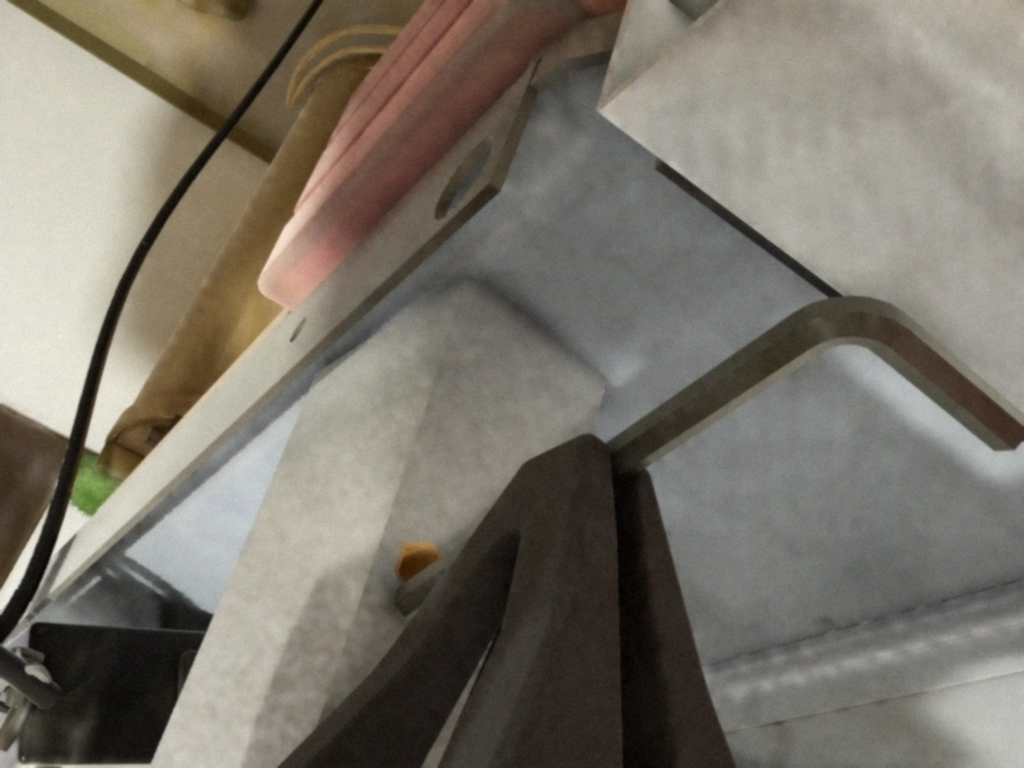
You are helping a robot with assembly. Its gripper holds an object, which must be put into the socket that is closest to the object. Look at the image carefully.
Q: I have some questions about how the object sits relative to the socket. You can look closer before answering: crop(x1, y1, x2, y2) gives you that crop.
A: crop(330, 520, 500, 690)
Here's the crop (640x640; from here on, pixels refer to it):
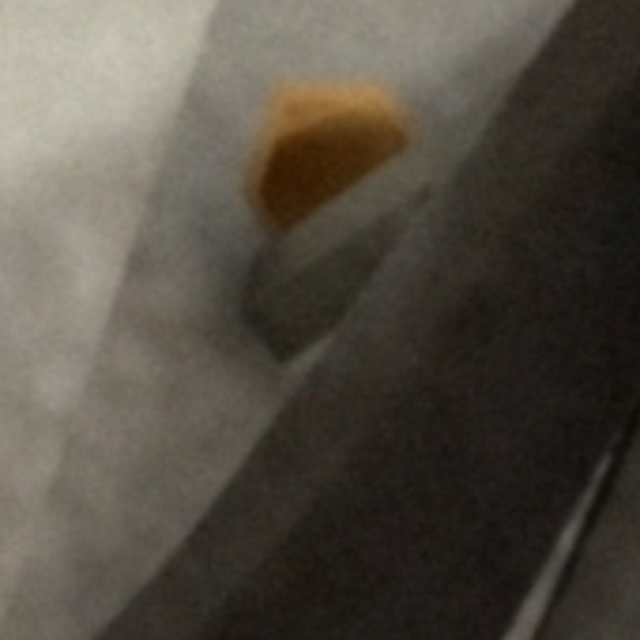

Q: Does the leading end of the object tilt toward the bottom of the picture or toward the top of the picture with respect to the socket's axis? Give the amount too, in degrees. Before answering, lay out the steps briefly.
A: Leading end at x=292, y=310
10 mm back along its center line: x=445, y=210
If it were straight, that would be at x=443, y=256
The difference has a component of 42.2 px toward the top of the picture
At about 26.46 px/mm, that's 42.2 / 26.46 = 1.6 mm
Its rear end leans asin(1.6 / 10) = 9° that way, so its leading end points toward the bottom of the picture
=> 9° down

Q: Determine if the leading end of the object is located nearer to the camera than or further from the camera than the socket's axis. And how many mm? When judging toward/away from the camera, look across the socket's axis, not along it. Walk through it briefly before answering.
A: Leading end at x=292, y=310, socket at x=351, y=194
Gap along the axis ≈ 0.6 mm
Pushed straight in, it lands at x=282, y=313
Its miss has a component of 104.0 px nearer to the camera
Scale that way ≈ 19.81 px/mm
Offset = 104.0 / 19.81 = 5.2 mm
=> 5.2 mm nearer

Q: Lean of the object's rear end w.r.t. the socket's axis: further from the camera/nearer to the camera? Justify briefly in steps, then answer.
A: Leading end at x=292, y=310
10 mm back along its center line: x=445, y=210
If it were straight, that would be at x=443, y=256
The difference has a component of 20.3 px further from the camera
At about 20.35 px/mm, that's 20.3 / 20.35 = 1.0 mm
Its rear end leans asin(1.0 / 10) = 6° that way, so its leading end points nearer to the camera
=> further

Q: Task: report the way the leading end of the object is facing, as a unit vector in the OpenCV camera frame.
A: [-0.64, 0.50, 0.58]

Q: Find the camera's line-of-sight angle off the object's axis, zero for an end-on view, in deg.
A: 44

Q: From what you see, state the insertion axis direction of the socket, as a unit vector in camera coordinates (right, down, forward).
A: [-0.64, 0.34, 0.69]

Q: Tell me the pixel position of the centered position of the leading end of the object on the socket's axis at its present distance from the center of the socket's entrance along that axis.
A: x=361, y=190

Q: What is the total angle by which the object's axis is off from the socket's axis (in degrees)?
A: 11
